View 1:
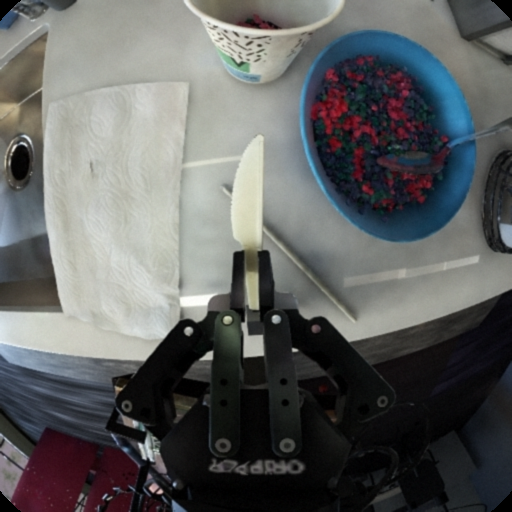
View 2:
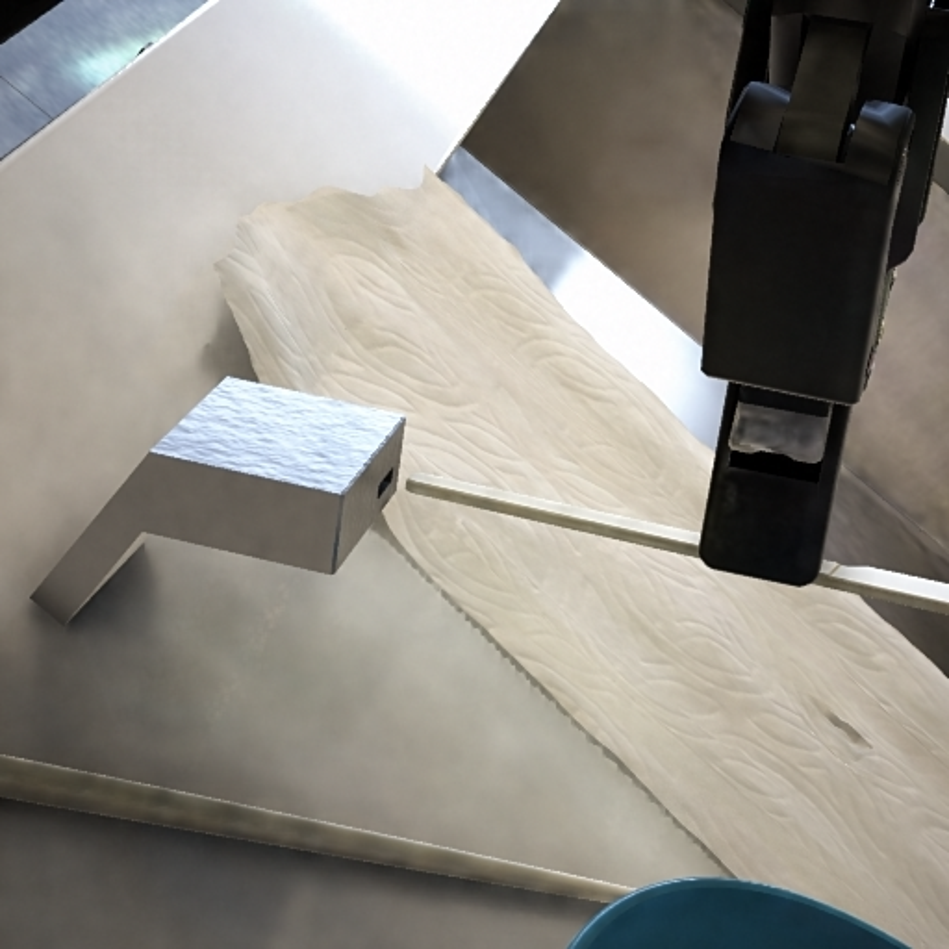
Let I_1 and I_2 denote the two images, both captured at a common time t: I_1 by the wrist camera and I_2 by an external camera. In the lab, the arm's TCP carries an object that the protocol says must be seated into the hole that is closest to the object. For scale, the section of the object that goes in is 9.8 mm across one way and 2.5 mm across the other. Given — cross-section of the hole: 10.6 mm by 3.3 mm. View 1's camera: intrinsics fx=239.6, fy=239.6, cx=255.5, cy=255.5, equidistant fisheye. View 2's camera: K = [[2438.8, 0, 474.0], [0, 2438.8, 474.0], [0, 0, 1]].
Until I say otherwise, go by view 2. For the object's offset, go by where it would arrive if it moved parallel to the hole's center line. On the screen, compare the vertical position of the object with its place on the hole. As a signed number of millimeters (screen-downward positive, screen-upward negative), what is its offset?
-1.3 mm
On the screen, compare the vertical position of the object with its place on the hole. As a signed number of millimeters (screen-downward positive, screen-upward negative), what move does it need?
+1.3 mm
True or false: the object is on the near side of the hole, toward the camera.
False
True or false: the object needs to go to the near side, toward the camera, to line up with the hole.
True
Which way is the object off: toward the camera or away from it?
Away from the camera, 3.2 mm.
